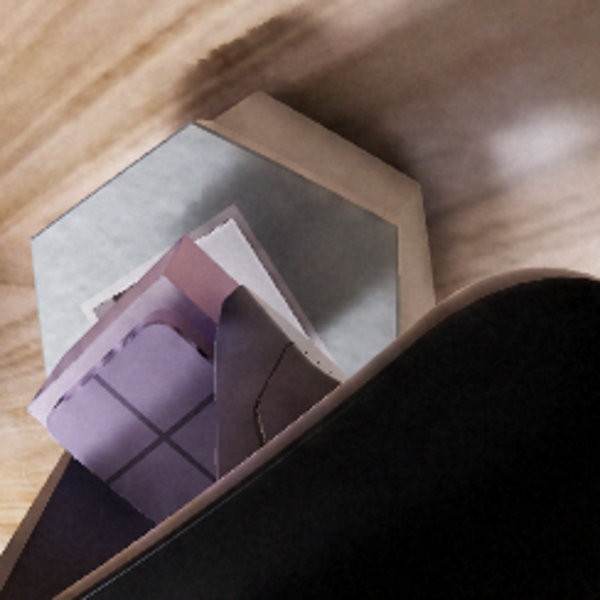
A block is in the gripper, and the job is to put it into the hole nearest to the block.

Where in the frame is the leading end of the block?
[190, 360]
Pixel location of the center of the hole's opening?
[207, 341]
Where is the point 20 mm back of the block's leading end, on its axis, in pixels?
[169, 422]
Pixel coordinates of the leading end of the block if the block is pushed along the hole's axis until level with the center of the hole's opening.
[213, 335]
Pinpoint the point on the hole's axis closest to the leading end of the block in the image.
[183, 367]
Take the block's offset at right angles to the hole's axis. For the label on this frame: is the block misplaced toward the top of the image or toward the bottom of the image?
Top
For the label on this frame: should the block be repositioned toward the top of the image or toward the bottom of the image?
Bottom
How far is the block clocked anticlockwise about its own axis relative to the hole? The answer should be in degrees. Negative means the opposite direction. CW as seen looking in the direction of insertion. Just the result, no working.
11
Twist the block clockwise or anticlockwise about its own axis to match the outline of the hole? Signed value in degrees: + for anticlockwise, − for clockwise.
-11
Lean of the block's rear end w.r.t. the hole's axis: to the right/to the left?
right
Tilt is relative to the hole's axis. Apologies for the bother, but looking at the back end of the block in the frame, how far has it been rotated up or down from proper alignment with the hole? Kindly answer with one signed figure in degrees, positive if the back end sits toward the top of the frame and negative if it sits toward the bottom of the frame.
-8°
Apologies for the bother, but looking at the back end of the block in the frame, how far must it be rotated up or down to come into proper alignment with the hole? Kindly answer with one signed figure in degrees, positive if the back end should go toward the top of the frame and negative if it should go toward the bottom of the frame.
+8°
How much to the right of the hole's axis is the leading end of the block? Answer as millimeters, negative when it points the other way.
1.2
